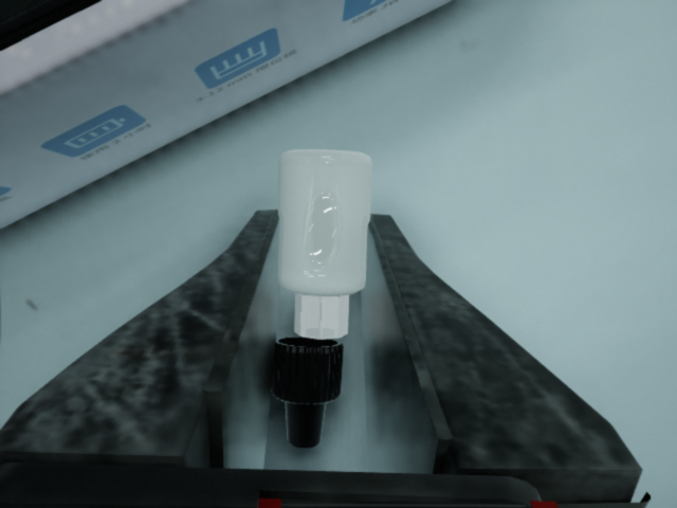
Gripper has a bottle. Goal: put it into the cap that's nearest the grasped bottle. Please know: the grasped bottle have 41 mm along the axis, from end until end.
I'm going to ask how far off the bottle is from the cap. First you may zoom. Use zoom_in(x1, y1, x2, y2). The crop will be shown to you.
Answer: zoom_in(190, 150, 470, 430)
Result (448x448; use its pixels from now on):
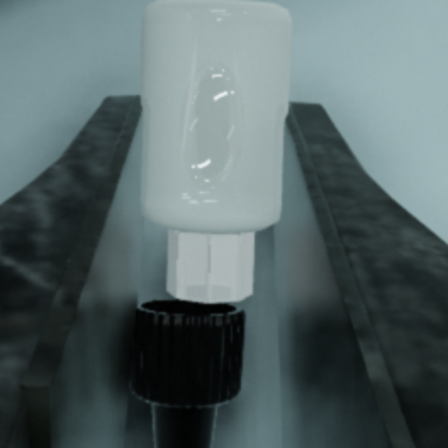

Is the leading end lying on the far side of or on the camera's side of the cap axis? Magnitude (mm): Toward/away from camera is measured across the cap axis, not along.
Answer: 0.0 mm

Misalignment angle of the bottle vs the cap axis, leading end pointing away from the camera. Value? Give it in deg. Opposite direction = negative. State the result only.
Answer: 6

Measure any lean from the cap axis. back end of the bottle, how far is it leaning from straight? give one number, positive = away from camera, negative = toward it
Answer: -6°

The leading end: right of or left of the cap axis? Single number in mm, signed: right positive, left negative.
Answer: 2.9

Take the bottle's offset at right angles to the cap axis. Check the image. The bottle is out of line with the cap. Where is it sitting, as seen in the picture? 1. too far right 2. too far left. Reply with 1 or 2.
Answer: 1
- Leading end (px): [209, 292]
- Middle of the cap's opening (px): [188, 307]
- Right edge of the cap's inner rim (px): [236, 308]
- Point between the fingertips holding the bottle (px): [211, 188]
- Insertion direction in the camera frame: [-0.04, 1.00, 0.00]
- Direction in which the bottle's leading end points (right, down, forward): [-0.03, 0.99, 0.11]
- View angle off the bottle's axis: 76°
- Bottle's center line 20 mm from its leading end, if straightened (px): [215, 152]
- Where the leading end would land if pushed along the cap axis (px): [209, 307]
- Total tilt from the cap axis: 6°
